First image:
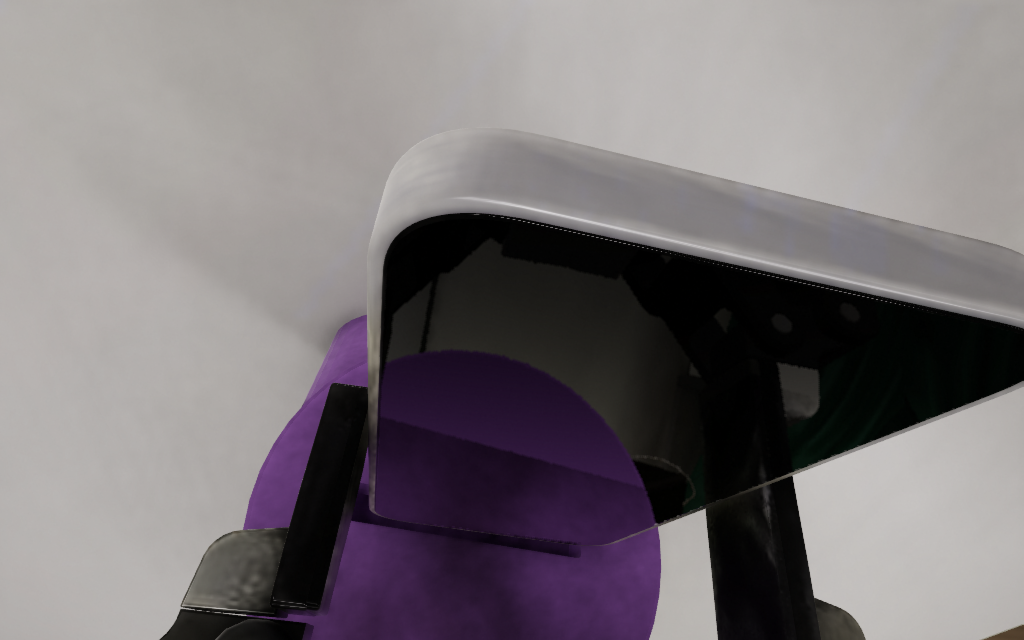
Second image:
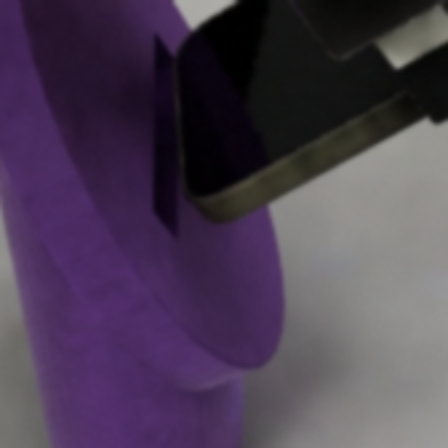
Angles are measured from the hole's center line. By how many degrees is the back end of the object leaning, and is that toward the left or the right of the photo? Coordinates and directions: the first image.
2°, toward the left.
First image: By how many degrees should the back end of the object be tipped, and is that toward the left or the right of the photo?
2°, toward the right.
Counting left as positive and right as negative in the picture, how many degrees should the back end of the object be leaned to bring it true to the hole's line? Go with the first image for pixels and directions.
-2°
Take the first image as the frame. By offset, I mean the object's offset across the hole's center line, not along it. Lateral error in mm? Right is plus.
5 mm
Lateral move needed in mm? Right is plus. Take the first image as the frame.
-5 mm
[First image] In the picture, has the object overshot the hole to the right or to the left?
It has overshot to the right.
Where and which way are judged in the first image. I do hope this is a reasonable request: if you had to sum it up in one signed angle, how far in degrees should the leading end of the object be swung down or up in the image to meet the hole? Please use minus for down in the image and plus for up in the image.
-4°
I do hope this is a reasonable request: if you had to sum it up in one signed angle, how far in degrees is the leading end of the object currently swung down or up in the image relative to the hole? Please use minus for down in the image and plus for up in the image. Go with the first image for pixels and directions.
+4°
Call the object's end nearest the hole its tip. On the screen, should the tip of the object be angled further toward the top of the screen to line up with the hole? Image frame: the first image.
No
